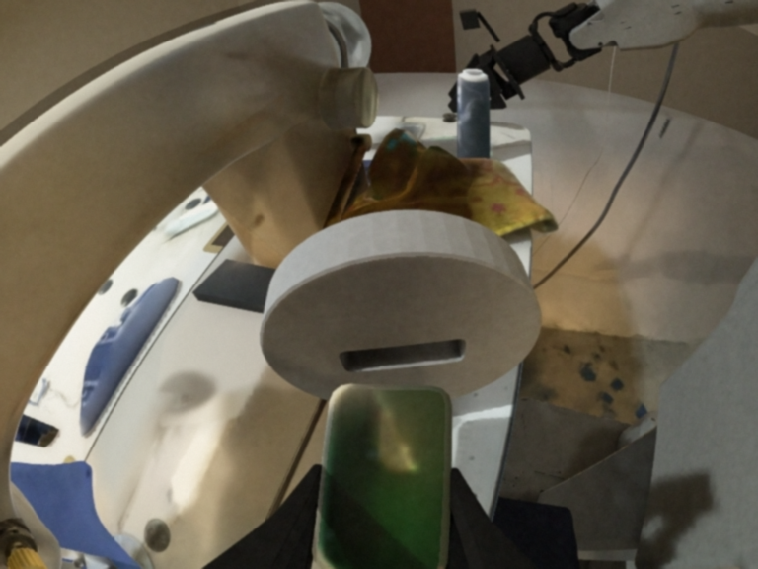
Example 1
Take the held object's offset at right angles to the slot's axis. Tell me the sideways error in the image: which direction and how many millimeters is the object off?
Left, 5.5 mm

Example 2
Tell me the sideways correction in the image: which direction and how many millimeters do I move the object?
Right, 5.5 mm

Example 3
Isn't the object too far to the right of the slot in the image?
No

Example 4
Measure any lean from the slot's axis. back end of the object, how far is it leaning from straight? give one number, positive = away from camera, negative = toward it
+7°

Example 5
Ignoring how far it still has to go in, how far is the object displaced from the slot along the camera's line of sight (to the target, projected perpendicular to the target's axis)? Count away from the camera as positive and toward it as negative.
+4.3 mm

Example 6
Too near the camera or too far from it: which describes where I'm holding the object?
Too far from it.

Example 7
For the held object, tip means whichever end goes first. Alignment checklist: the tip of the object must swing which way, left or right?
left

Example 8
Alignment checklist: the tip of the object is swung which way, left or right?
right

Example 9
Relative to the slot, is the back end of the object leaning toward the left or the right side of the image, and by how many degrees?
Toward the left side, 7 degrees
